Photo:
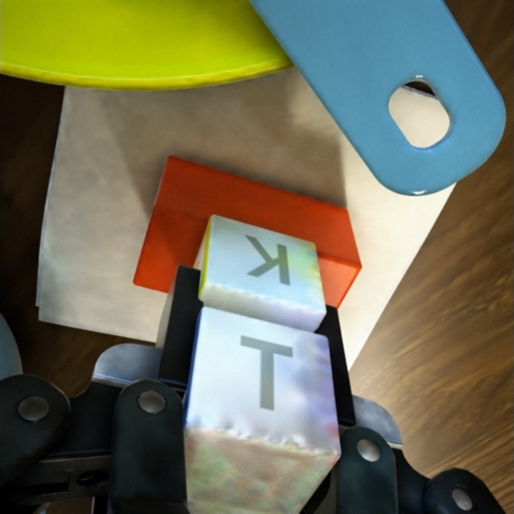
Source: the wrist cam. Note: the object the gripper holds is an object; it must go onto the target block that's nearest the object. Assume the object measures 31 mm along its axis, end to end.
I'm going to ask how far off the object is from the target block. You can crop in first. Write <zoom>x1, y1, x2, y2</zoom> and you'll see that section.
<zoom>90, 224, 380, 514</zoom>
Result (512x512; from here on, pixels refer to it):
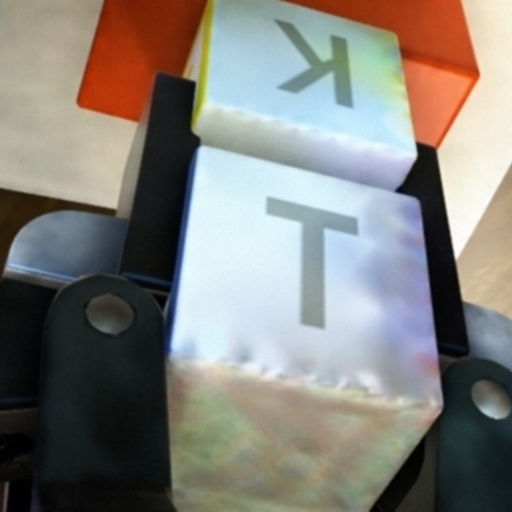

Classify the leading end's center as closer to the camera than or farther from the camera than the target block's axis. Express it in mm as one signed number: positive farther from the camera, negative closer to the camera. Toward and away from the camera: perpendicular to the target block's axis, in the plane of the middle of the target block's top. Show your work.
Leading end at [276, 245], target block at [278, 206]
Gap along the axis ≈ 4.9 mm
Pushed straight on, it lands at [276, 218]
Its miss has a component of 11.7 px farther from the camera
Scale that way ≈ 5.2 px/mm
Offset = 11.7 / 5.2 = 2.2 mm
Final answer: 2.2

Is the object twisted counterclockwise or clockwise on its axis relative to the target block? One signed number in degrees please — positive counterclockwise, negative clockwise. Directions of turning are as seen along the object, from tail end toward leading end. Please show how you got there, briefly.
Across its leading end, its midline runs from [168, 219] to [379, 270]
Matched to the target block, that would run from [168, 218] to [379, 270]
So it's rolled about 0°
Final answer: 0

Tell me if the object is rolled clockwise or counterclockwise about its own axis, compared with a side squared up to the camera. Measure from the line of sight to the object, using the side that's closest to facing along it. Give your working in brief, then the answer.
Across its leading end, its midline runs from [168, 219] to [379, 270]
Square to the camera, that would run from [165, 241] to [386, 249]
So it's rolled about 16° clockwise
Final answer: clockwise
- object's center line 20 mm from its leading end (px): [271, 373]
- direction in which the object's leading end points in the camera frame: [0.01, -0.60, 0.80]
